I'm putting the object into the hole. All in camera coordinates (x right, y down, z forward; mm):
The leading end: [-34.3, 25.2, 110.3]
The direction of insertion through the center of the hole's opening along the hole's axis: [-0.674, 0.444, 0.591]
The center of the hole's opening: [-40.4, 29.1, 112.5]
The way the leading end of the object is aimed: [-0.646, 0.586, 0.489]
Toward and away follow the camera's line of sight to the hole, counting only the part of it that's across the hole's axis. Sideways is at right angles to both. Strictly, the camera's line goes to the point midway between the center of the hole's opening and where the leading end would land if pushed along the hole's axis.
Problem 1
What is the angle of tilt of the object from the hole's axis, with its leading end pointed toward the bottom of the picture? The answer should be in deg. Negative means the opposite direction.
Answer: 8
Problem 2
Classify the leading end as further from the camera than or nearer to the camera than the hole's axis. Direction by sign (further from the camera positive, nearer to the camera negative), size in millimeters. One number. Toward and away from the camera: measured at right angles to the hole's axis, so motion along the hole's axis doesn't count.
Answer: 2.6
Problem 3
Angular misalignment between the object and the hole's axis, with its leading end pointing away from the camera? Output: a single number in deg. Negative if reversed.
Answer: -6
